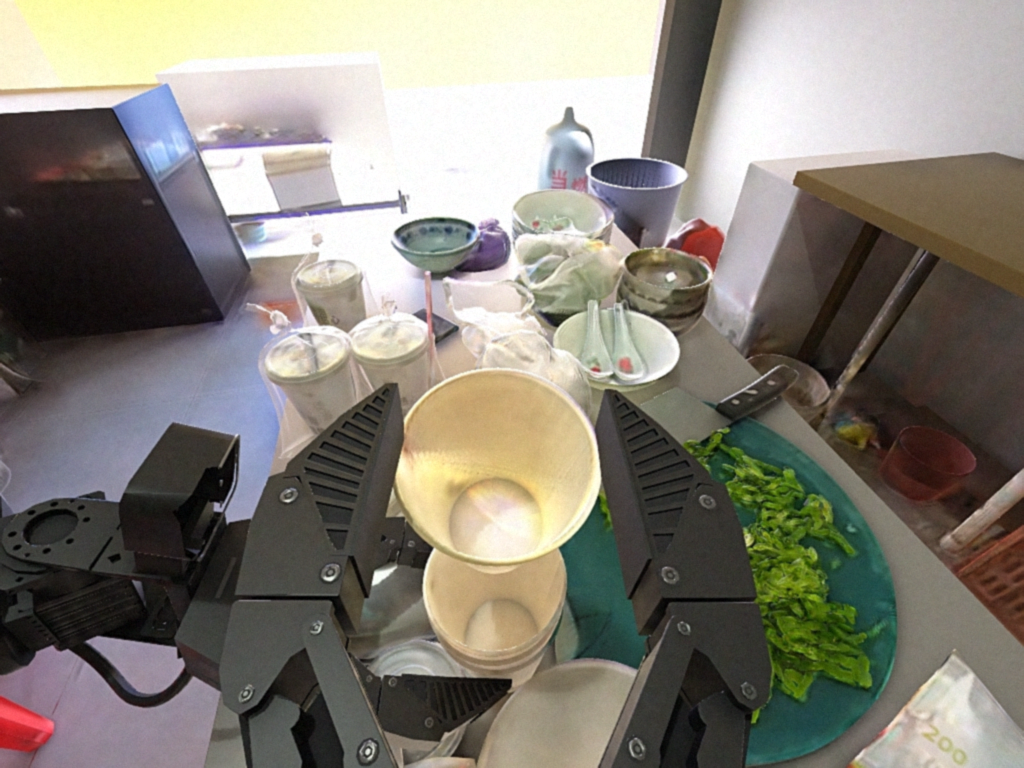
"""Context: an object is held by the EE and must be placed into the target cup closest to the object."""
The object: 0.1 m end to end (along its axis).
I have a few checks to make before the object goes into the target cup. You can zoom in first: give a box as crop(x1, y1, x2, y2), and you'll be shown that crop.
crop(290, 230, 760, 700)
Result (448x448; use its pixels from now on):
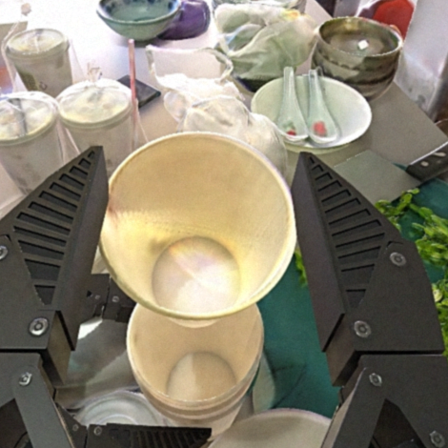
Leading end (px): (195, 280)
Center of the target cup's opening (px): (195, 329)
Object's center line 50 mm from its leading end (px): (196, 253)
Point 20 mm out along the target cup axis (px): (193, 312)
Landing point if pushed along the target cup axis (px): (196, 295)
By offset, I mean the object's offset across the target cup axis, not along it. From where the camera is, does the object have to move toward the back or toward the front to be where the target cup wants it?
front
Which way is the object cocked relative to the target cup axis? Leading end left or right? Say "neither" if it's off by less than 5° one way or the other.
neither
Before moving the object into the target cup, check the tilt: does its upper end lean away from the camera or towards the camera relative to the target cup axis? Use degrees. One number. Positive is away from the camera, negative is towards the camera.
-16
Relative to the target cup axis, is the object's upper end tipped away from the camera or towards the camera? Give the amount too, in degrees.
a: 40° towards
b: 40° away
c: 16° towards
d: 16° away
c
